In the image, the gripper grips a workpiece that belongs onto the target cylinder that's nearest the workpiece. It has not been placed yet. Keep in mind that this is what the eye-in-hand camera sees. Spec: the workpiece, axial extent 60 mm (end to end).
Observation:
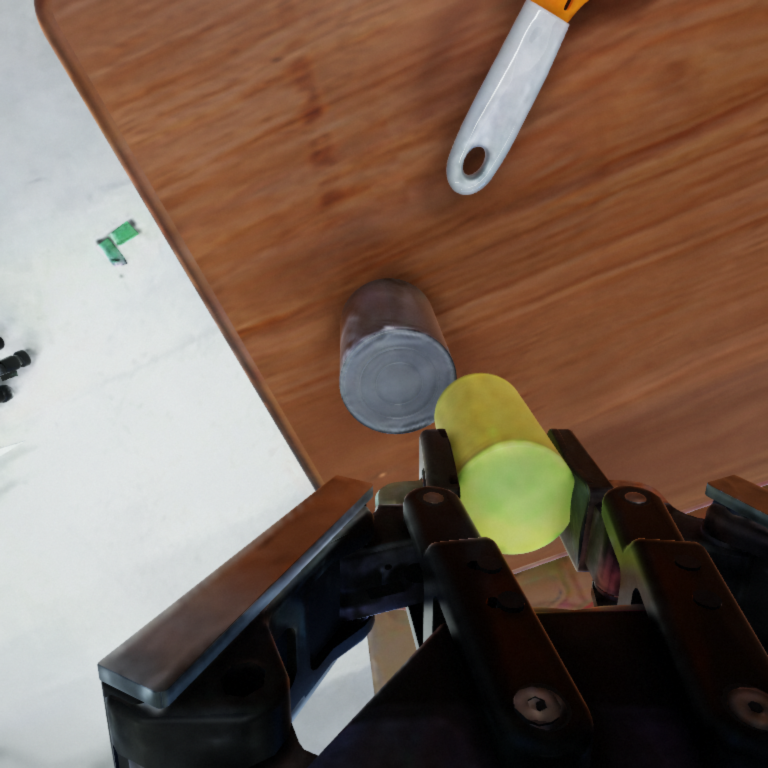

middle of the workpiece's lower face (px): (478, 414)
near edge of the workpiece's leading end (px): (467, 373)

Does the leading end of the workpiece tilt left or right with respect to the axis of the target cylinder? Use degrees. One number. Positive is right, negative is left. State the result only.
1
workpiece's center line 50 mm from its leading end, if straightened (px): (517, 510)
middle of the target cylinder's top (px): (398, 384)
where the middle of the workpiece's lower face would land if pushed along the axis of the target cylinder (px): (465, 382)
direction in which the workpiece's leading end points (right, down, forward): [0.01, -0.29, 0.96]

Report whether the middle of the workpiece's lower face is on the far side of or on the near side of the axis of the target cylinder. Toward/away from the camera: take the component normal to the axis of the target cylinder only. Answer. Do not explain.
far side

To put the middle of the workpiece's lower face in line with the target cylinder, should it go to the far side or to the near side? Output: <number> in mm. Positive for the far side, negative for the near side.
-7.1

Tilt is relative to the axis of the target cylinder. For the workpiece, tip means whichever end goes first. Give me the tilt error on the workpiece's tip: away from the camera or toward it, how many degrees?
Away from the camera, 10°

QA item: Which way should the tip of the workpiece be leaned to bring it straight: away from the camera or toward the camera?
The tip should be leaned 10° toward the camera.
